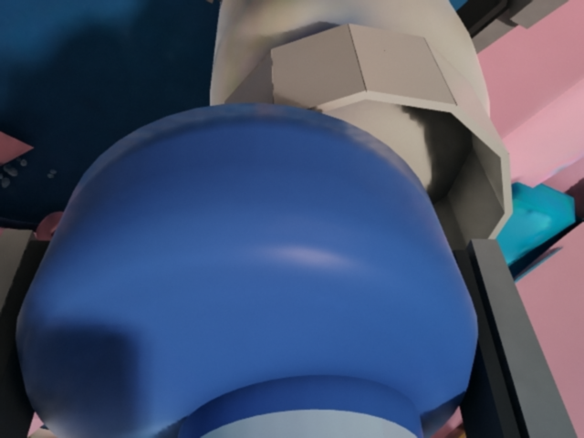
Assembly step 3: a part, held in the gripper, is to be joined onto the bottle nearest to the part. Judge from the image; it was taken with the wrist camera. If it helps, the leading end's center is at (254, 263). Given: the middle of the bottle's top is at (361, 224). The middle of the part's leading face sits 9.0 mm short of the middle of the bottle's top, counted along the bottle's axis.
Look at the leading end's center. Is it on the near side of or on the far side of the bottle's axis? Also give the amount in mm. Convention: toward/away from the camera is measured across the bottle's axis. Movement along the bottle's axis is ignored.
near side, 2.4 mm
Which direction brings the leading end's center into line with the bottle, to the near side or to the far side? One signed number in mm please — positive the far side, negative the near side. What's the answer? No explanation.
2.4
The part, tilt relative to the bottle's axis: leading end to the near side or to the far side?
far side
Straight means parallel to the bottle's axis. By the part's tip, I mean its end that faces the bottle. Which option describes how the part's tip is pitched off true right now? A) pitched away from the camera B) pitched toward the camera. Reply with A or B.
A
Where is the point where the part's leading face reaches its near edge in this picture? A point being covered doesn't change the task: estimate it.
(221, 103)
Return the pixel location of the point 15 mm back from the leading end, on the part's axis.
(253, 339)
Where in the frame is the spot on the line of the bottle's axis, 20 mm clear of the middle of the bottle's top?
(379, 317)
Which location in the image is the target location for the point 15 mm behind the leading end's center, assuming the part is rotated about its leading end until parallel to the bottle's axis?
(254, 342)
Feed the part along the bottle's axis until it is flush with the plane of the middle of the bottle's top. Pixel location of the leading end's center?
(254, 225)
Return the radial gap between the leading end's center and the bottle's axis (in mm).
19.1 mm
